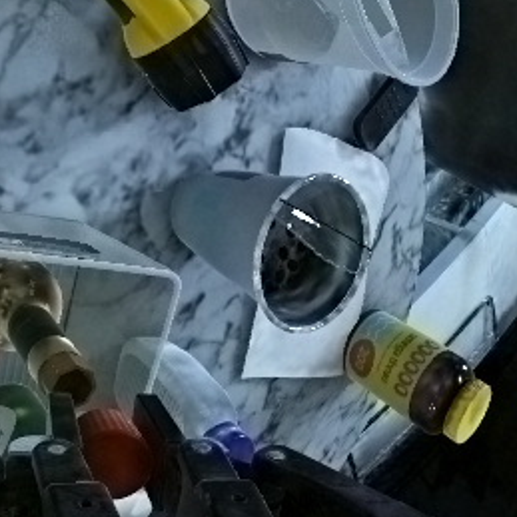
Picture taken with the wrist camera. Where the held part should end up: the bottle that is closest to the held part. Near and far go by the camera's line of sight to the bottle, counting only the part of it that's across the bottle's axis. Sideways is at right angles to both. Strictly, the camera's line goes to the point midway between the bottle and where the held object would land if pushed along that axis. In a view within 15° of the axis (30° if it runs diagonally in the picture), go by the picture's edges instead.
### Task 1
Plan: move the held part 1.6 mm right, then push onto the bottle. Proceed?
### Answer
No. Swing the held part's back end 4.8° right and 16.1° away from the camera, pivoting on its leading end. Then make that move, and push it straight on.
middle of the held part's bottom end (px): (101, 441)
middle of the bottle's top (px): (72, 388)
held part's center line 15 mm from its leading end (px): (110, 462)
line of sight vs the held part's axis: 27.2°
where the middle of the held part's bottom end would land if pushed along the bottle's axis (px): (69, 391)
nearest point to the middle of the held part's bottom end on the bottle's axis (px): (106, 438)
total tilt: 16.7°
